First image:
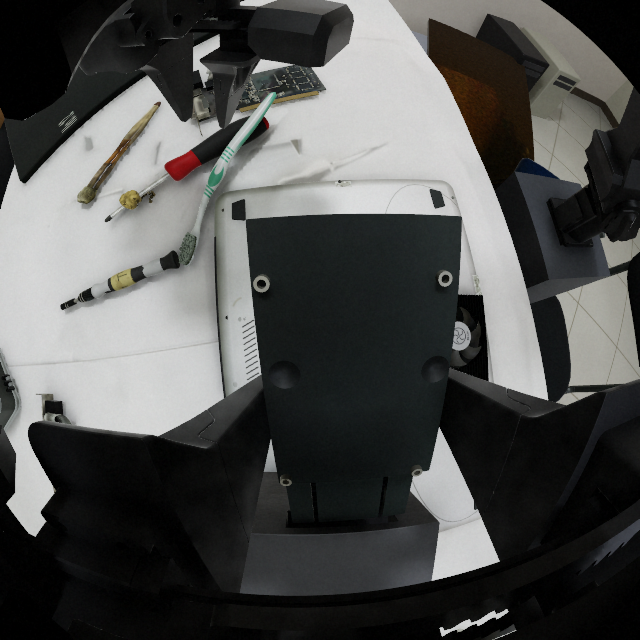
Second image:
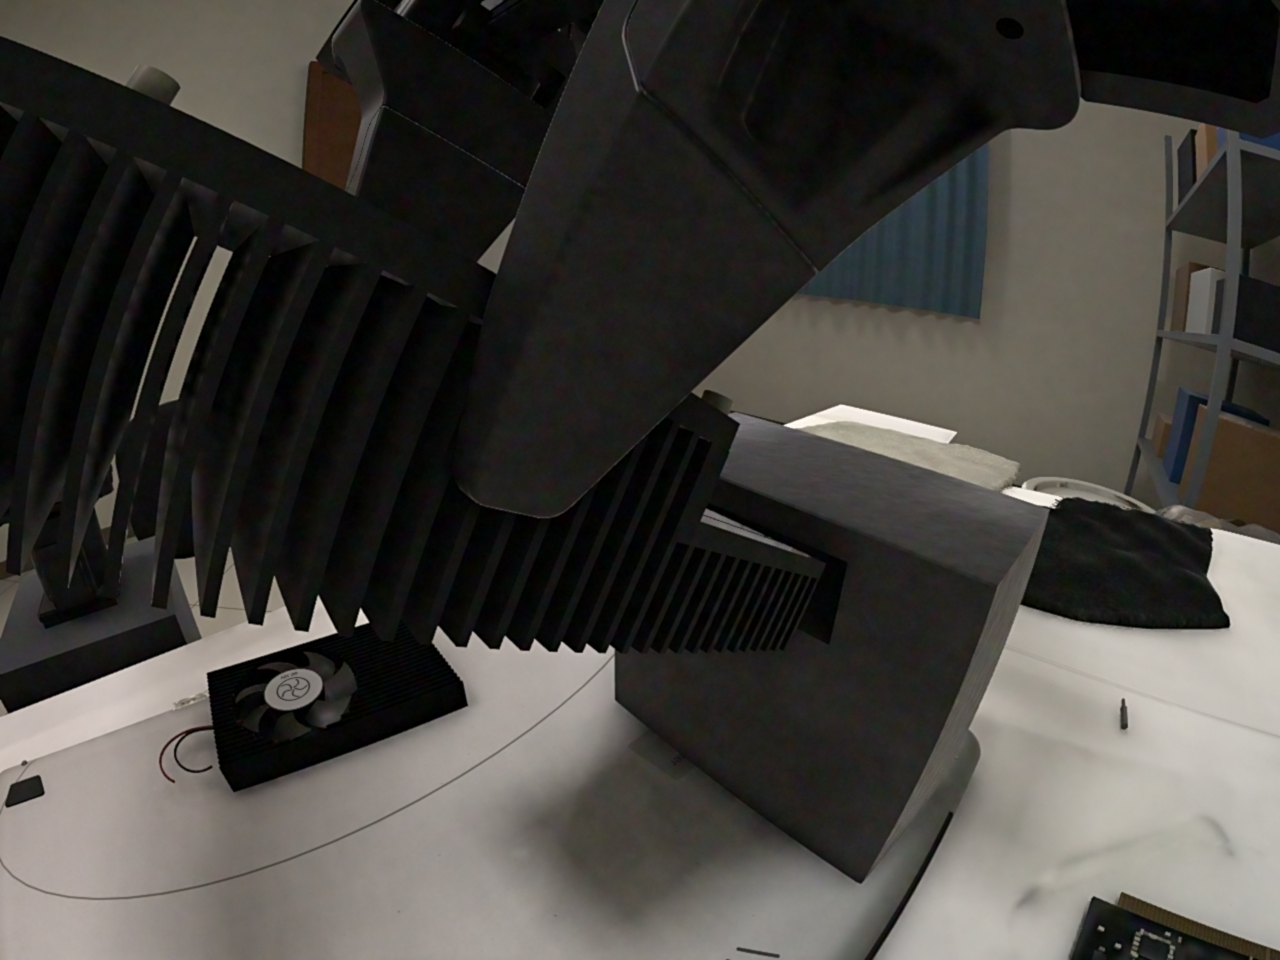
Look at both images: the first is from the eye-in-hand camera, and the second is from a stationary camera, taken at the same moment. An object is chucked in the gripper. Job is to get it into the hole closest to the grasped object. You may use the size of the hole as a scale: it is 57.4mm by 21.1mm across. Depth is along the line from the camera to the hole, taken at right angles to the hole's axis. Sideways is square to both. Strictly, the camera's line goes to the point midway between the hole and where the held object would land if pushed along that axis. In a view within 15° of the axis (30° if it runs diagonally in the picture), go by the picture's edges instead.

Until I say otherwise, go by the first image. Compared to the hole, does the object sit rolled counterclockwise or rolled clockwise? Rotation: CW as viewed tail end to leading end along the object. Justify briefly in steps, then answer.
Across its leading end, its midline runs from (293, 507) to (400, 499)
Matched to the hole, that would run from (293, 508) to (399, 498)
So it's rolled about 2° clockwise
Final answer: Clockwise

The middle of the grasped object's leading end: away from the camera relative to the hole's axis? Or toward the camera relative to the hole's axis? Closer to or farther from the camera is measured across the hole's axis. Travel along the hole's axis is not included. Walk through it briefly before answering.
The first image: leading end at (347, 505), hole at (340, 517)
The second image: leading end at (705, 555), hole at (738, 557)
Let g be the gap along the axis, d the offset away from the first image's camera, and s the offset to the right in the first image
s ≈ 3.3 mm
In the first image it looks 6.8 mm out along the axis: 0.89 g + 0.46 d = 6.8
In the second image it looks -3.5 mm across the axis (down is positive): 0.67 d - 0.74 s = -3.5
Solving: g = 8.5 mm, d = -1.6 mm
Final answer: Toward

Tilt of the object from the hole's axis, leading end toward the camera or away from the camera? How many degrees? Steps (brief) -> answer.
If it were straight, the object would be seen about 65° from end-on
It's seen about 37° from end-on
Its tail end leans 65 - 37 = 28° toward the camera, so its leading end points away from the camera
Final answer: Away, 28 degrees
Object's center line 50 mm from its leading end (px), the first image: (349, 435)
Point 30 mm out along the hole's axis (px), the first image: (341, 466)
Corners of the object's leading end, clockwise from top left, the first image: (293, 493), (396, 485), (404, 513), (292, 522)
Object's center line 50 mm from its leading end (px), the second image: (542, 513)
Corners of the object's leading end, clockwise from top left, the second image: (639, 478), (826, 563), (785, 650), (609, 548)
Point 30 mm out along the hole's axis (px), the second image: (642, 600)
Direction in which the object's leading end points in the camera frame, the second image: [0.62, 0.24, 0.74]
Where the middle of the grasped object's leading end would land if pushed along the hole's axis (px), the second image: (729, 545)
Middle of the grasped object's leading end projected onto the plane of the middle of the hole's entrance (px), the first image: (347, 518)

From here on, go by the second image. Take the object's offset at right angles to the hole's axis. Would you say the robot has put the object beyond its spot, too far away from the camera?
Yes

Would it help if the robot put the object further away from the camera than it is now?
No

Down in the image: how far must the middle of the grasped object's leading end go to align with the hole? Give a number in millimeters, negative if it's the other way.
3.5

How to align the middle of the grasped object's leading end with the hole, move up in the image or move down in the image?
Down
